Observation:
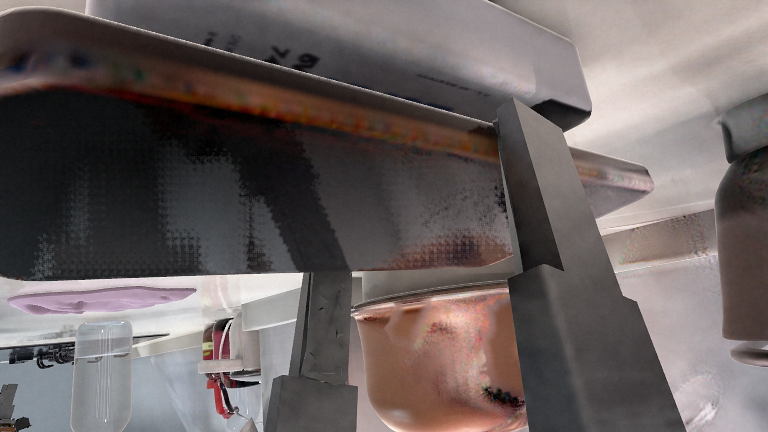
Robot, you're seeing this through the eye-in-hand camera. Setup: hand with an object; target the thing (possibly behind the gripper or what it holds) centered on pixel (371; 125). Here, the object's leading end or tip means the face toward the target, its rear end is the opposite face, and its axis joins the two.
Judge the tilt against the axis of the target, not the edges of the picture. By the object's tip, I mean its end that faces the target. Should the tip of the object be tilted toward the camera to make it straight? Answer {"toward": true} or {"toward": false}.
{"toward": true}
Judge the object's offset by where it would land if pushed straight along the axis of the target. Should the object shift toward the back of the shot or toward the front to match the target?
Toward the back
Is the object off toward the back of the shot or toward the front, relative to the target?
Toward the front
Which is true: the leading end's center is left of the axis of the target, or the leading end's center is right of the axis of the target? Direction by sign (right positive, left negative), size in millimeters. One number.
2
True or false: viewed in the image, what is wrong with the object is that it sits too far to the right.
True
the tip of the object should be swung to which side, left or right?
right
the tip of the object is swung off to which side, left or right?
left
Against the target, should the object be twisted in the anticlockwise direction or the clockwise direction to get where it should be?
anticlockwise
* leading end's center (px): (386, 196)
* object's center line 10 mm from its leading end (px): (394, 230)
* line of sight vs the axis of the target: 64°
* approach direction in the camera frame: [-0.12, -0.96, 0.26]
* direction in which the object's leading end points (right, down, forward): [-0.21, -0.91, 0.35]
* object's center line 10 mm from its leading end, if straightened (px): (390, 231)
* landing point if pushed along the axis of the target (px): (375, 112)
